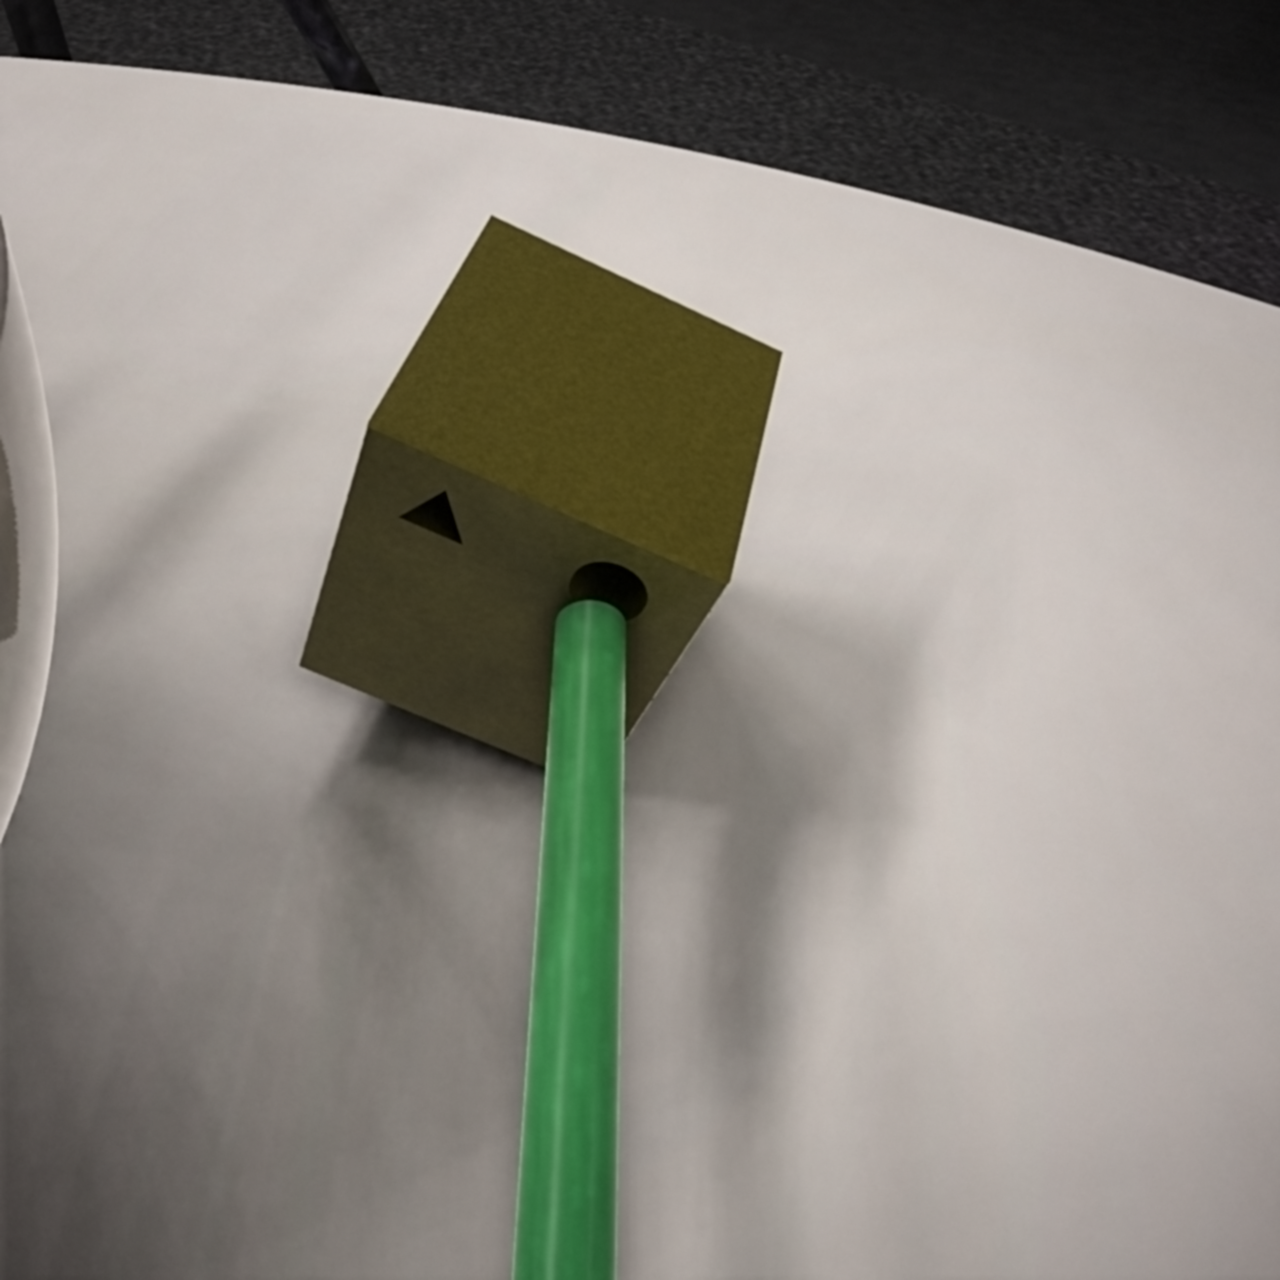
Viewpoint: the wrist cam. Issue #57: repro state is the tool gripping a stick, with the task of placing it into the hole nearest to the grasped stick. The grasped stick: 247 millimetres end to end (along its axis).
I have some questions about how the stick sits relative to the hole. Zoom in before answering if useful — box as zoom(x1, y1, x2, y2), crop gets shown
zoom(460, 480, 760, 780)
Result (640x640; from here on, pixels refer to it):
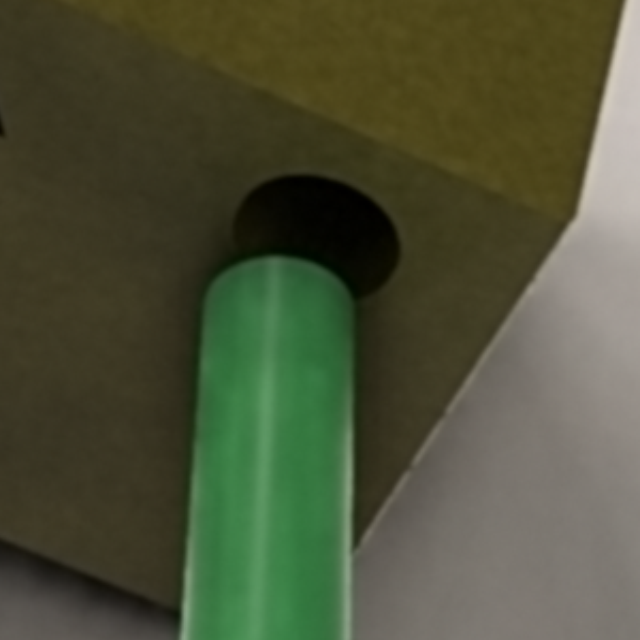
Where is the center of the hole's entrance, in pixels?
x=316, y=240
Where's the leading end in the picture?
x=279, y=309
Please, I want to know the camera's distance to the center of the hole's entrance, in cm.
14.1 cm
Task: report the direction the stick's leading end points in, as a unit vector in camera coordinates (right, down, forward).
[0.01, -0.74, 0.68]
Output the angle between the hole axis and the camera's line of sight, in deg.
46°
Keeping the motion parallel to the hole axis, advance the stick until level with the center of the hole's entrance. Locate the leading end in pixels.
x=283, y=296
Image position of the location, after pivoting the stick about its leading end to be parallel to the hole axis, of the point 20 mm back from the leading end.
x=184, y=596
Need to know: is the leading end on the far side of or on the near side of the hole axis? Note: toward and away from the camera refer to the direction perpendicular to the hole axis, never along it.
far side
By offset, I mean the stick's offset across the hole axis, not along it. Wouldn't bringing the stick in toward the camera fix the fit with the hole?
Yes
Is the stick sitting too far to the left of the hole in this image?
Yes
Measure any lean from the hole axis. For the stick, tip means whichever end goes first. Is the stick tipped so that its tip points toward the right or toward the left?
Its tip points toward the left.
